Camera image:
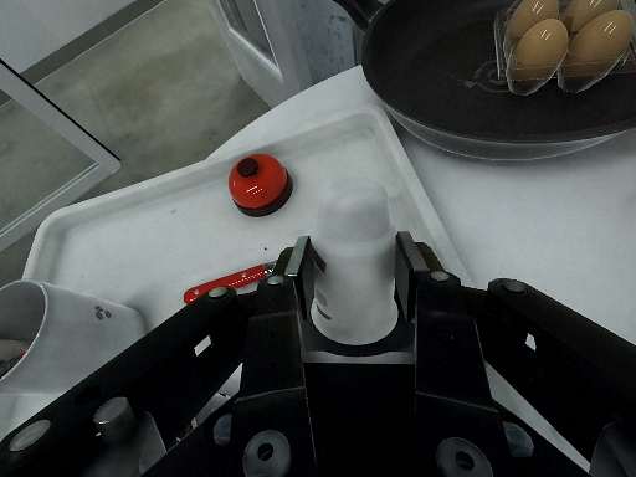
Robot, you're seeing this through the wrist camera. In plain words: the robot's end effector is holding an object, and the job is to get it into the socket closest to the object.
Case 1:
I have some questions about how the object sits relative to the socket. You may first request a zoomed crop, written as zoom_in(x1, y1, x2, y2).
zoom_in(160, 157, 480, 477)
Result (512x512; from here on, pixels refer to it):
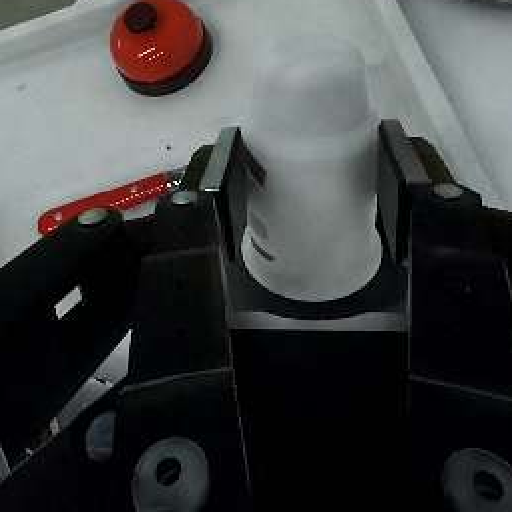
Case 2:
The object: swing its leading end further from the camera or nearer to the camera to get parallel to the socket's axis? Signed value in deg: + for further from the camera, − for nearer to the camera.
11
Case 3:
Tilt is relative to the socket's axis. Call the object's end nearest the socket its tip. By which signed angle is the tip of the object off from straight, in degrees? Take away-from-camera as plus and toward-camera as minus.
-11°
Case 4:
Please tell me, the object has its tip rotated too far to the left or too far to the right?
Too far to the right.
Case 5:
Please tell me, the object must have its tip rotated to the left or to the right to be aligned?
To the left.
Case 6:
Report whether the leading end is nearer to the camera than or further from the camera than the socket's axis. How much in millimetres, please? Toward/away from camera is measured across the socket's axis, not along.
10.1 mm nearer
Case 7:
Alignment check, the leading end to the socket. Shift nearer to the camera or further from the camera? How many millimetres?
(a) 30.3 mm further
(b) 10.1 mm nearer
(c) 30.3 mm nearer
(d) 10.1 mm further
d
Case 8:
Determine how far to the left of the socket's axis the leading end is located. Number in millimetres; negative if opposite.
16.6
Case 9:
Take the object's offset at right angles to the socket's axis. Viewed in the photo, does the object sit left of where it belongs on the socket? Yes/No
Yes
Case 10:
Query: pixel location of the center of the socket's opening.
[358, 247]
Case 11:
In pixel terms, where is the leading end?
[310, 244]
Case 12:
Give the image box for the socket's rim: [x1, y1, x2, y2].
[294, 198, 426, 307]
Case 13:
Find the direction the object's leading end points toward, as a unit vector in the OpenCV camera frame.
[0.07, 0.86, 0.51]
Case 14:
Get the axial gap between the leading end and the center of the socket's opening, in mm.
12.4
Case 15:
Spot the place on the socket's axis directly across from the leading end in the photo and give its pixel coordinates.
[361, 226]
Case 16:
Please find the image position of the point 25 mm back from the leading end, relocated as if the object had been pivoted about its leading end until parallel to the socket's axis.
[311, 196]
